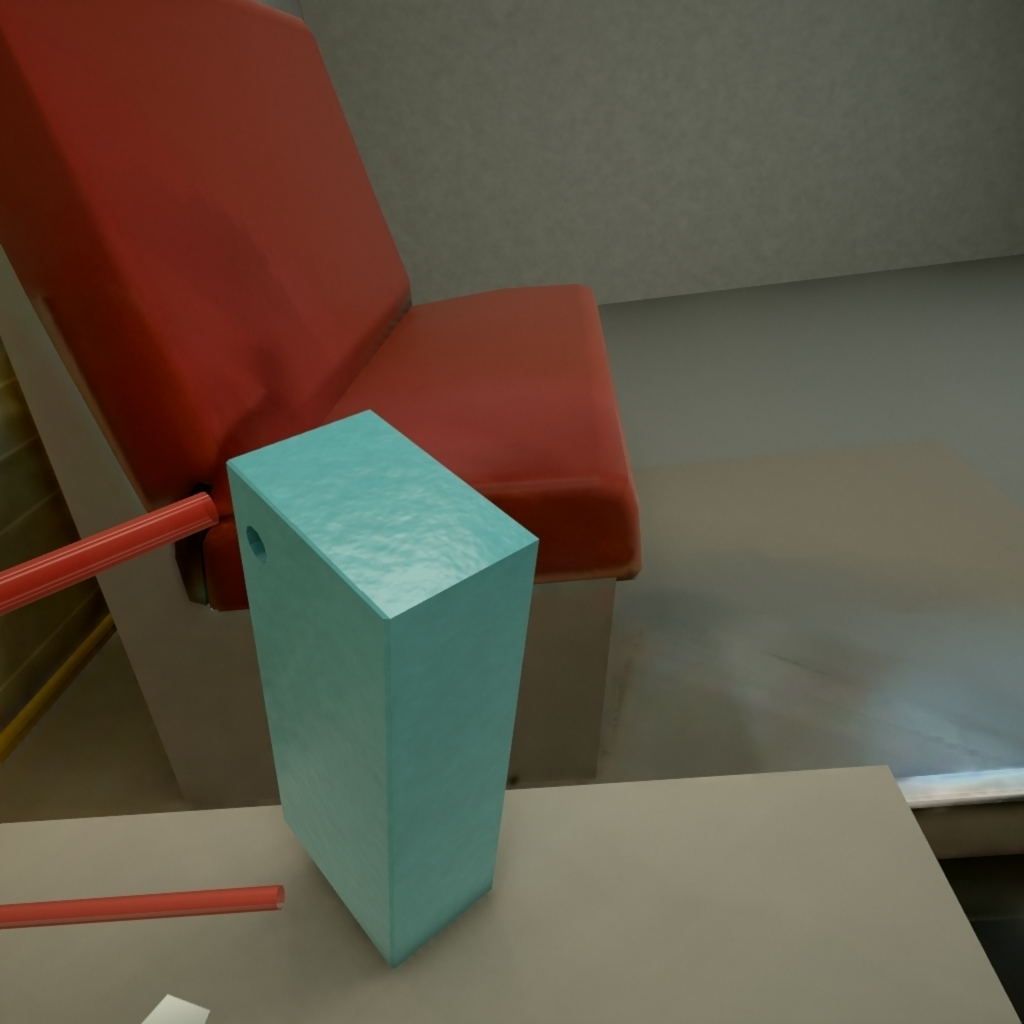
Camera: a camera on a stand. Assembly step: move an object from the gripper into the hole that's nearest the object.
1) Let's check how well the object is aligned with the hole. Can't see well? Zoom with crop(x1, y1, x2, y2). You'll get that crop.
crop(10, 360, 320, 670)
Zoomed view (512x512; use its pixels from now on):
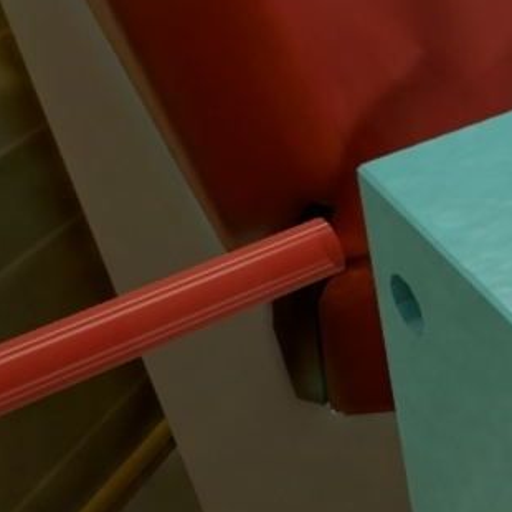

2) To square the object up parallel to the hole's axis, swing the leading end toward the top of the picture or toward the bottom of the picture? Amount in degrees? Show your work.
Leading end at [330, 243]
20 mm back along its center line: [115, 331]
If it were straight, that would be at [113, 327]
The difference has a component of 5.0 px toward the bottom of the picture
At about 11.62 px/mm, that's 5.0 / 11.62 = 0.4 mm
Its back end leans asin(0.4 / 20) = 1° that way, so its leading end points toward the top of the picture
=> 1° down

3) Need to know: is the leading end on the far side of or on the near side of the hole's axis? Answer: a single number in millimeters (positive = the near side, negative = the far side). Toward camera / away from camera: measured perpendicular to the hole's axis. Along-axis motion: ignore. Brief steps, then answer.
Leading end at [330, 243], hole at [406, 304]
Gap along the axis ≈ 6.0 mm
Pushed straight in, it lands at [388, 221]
Its miss has a component of 16.8 px to the near side
Scale that way ≈ 3.23 px/mm
Offset = 16.8 / 3.23 = 5.2 mm
=> 5.2

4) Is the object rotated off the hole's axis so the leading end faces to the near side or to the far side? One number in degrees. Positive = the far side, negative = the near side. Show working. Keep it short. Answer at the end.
If it were straight, the object would be seen about 74° from end-on
It's seen about 73° from end-on
Its back end leans 74 - 73 = 1° to the near side, so its leading end points to the far side
=> 1

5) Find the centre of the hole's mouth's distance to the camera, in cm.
14.5 cm
